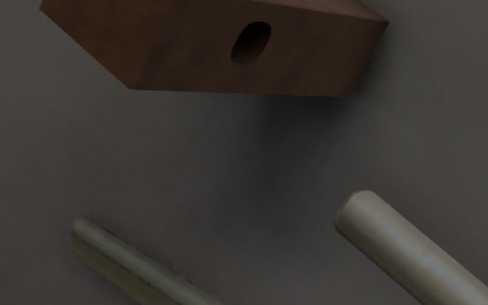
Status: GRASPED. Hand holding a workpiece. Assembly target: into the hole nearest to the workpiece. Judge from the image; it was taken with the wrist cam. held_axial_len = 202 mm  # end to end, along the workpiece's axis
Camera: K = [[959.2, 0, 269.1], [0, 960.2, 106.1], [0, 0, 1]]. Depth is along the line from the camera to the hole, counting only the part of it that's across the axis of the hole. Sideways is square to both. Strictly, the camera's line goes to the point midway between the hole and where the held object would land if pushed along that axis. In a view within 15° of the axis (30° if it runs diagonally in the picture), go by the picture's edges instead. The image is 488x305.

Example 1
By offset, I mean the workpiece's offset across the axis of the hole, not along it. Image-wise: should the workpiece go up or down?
Up

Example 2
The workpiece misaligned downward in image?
Yes

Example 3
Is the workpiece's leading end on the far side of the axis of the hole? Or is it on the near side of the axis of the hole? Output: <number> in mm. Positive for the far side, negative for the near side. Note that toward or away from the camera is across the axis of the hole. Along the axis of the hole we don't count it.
-0.4

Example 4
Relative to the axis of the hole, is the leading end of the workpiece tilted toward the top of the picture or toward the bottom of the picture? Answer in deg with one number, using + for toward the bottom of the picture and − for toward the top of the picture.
0
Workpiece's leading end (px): [350, 207]
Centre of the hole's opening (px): [251, 43]
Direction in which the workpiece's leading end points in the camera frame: [-0.66, -0.53, 0.53]
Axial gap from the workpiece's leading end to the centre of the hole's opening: 29.1 mm
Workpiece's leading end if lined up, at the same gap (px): [395, 153]
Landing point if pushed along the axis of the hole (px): [211, 91]
